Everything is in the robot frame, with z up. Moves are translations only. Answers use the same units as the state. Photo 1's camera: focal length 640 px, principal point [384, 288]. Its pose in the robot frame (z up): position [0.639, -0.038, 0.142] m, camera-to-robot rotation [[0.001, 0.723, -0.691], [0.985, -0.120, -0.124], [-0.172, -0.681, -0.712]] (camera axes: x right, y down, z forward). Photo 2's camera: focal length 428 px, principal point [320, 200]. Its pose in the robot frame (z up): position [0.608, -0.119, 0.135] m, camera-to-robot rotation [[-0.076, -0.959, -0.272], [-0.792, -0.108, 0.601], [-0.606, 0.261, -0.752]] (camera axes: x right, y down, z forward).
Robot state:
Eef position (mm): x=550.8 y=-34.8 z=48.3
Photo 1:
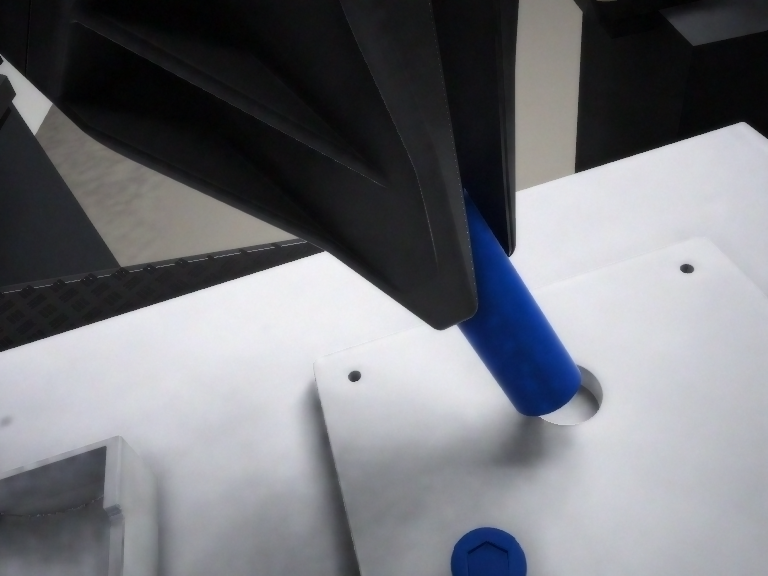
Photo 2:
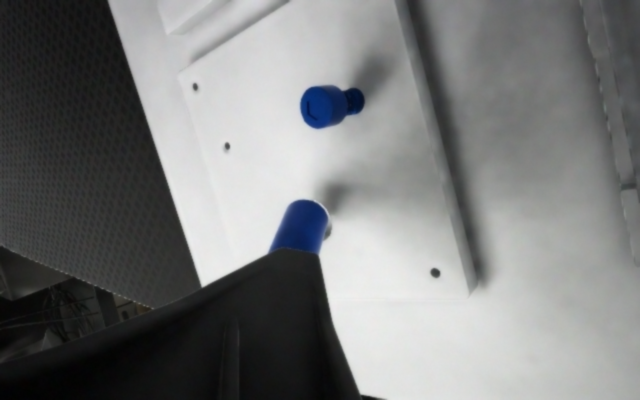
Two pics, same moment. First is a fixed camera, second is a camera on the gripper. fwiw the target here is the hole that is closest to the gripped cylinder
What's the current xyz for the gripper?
x=550.8 y=-34.8 z=48.3
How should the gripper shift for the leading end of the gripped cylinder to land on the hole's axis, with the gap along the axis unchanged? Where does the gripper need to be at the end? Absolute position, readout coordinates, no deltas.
x=545.7 y=-30.2 z=48.3
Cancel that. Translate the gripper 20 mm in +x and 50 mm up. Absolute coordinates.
x=570.8 y=-34.8 z=98.3
